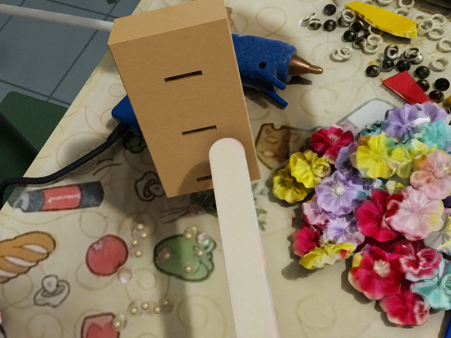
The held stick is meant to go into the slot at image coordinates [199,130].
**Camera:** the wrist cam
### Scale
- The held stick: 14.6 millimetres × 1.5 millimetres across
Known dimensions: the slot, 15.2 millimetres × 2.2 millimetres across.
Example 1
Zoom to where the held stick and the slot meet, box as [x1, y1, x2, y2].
[150, 60, 340, 250]
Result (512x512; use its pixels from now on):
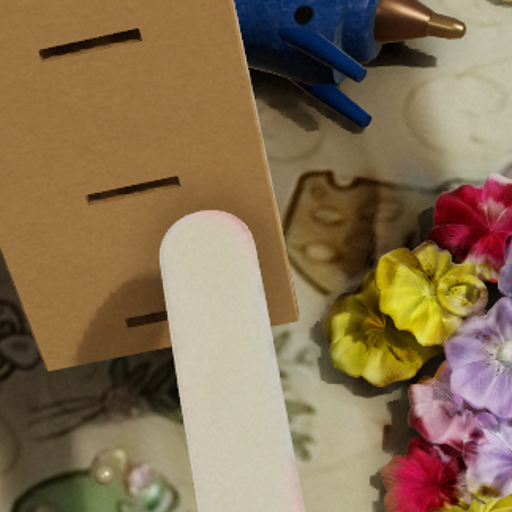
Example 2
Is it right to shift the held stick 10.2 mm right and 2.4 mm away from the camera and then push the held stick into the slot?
No. That move goes the wrong way. Swing the held stick's back end 4 degrees left and 26 degrees toward the camera, pivoting on its leading end. Move the held stick 10.2 mm left and 2.4 mm away from the camera. Then guide it straight in.
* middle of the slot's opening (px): (132, 190)
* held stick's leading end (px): (200, 212)
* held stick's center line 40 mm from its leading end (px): (242, 462)
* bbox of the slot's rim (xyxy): [84, 175, 180, 206]
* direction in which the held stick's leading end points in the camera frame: [-0.15, -0.89, 0.43]
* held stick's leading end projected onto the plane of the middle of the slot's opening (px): (196, 173)
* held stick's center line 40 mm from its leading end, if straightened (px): (220, 392)
